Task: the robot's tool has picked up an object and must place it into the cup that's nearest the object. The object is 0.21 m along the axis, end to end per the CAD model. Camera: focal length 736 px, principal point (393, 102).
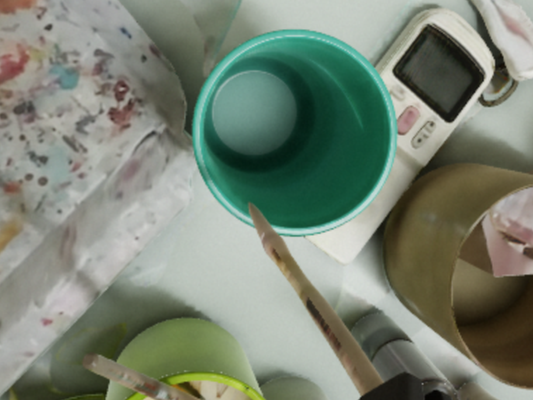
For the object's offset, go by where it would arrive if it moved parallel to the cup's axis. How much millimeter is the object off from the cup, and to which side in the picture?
21.4 mm to the left
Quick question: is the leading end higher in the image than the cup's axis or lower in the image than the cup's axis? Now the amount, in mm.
lower, 26.3 mm
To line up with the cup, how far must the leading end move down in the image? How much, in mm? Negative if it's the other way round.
-26.3
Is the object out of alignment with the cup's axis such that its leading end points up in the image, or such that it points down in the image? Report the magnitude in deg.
up, 1 degree
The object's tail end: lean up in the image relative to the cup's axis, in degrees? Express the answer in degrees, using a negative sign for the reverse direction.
-1
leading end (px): (252, 206)
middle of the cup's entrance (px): (299, 134)
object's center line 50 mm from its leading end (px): (272, 239)
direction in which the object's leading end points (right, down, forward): [-0.31, -0.08, 0.95]
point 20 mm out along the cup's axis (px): (309, 139)
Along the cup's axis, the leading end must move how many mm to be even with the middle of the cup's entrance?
Can't tell exactly from nearly end-on: roughly 0 to 25 mm. A look from the side would help.
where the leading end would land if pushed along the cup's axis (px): (248, 200)
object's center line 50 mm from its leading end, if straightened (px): (272, 236)
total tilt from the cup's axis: 1 degree
